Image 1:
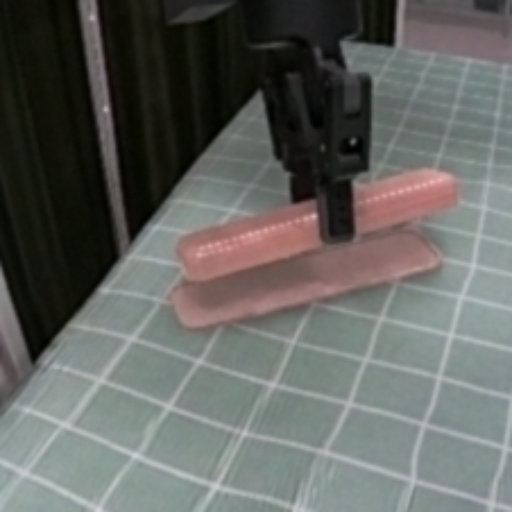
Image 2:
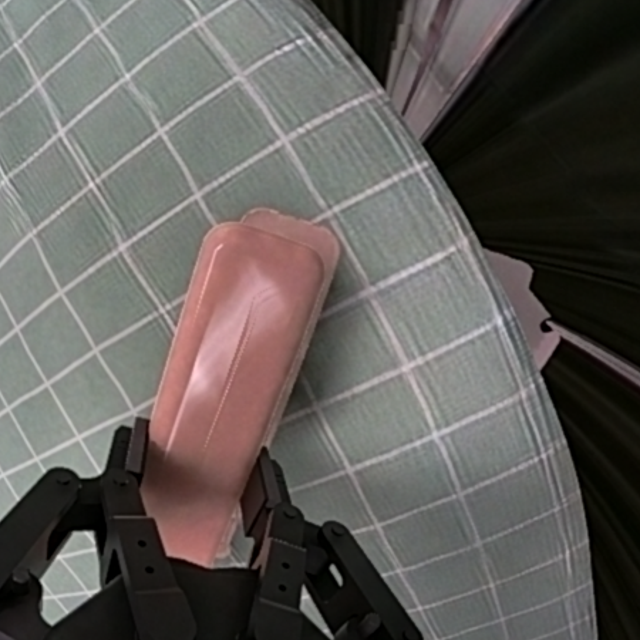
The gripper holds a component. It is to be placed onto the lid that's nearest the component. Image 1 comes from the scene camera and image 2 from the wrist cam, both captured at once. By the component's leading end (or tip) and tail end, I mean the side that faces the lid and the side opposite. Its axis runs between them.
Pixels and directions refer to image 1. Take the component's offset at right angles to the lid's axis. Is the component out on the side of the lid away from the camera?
No
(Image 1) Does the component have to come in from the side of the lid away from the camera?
No
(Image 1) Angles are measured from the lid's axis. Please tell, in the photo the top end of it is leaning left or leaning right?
left
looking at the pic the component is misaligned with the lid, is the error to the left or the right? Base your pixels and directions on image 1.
to the right
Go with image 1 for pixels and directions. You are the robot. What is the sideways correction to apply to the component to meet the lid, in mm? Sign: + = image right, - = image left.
-8.3 mm
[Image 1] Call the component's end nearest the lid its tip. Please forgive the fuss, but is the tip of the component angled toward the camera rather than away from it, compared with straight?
Yes
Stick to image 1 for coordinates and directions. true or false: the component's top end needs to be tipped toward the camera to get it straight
true
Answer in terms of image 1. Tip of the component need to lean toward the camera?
No
